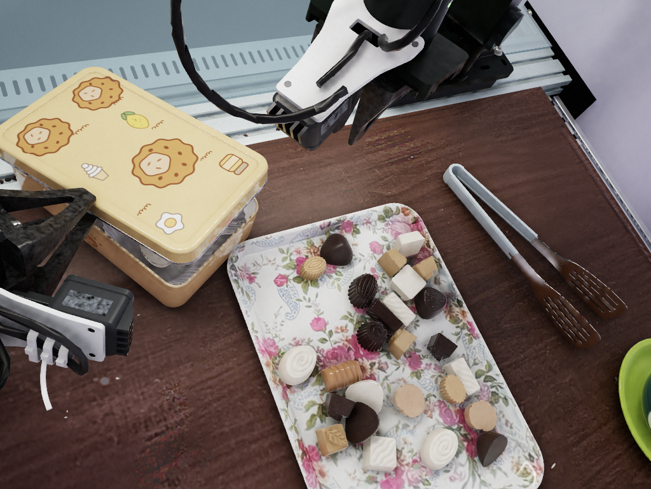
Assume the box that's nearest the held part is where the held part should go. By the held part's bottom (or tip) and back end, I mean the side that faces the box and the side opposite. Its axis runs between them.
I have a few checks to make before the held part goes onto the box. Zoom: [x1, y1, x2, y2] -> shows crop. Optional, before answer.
[0, 0, 400, 400]
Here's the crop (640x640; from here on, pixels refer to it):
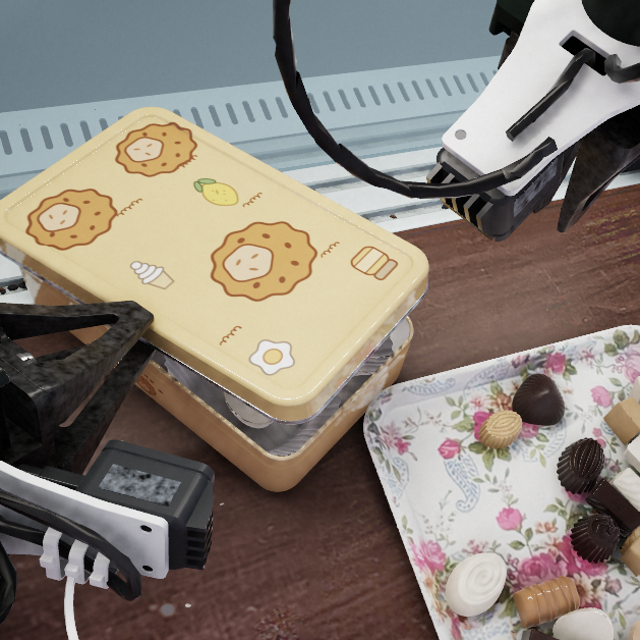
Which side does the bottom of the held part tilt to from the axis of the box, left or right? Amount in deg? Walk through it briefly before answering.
Bottom at x=218, y=261
10 mm back along its center line: x=216, y=248
If it were straight, that would be at x=218, y=250
The difference has a component of 2.1 px left
At about 2.1 px/mm, that's 2.1 / 2.1 = 1.0 mm
Its back end leans asin(1.0 / 10) = 6° that way, so its bottom points right
Answer: right, 6°
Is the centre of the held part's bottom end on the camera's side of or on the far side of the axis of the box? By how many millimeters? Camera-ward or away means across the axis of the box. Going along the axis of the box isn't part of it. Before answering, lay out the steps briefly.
Bottom at x=218, y=261, box at x=221, y=285
Gap along the axis ≈ 21.5 mm
Pushed straight on, it lands at x=219, y=283
Its miss has a component of 1.8 px away from the camera
Scale that way ≈ 1.6 px/mm
Offset = 1.8 / 1.6 = 1.1 mm
Answer: far side, 1.1 mm
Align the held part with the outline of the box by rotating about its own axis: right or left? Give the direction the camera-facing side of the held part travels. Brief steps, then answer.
Across its bottom, its midline runs from x=132, y=336 to x=293, y=197
Matched to the box, that would run from x=126, y=332 to x=298, y=200
So it's rolled about 3° right
Answer: left
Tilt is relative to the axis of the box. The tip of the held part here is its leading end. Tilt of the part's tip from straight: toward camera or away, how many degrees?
Toward, 9°
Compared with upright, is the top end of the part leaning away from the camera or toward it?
away
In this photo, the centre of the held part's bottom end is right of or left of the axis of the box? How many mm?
left, 1.0 mm
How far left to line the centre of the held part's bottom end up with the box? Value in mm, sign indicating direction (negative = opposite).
-1.0
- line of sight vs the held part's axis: 42°
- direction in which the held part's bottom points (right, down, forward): [-0.16, 0.55, 0.82]
